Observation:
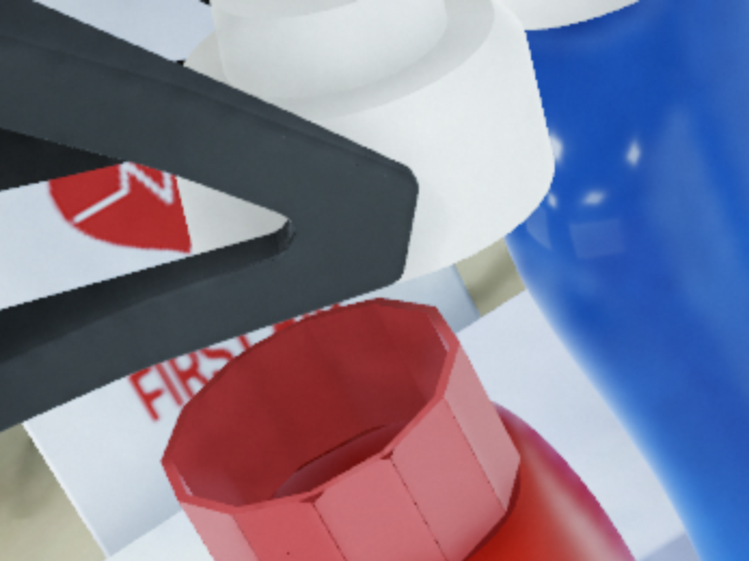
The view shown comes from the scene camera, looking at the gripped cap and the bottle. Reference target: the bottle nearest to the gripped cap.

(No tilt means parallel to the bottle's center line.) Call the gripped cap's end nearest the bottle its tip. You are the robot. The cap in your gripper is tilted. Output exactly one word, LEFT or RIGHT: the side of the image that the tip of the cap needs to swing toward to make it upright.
RIGHT
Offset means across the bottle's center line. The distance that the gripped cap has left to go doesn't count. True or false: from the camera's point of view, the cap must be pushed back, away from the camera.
False
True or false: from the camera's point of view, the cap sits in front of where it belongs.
False
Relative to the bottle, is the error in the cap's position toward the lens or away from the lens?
Away from the lens
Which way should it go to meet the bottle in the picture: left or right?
Left
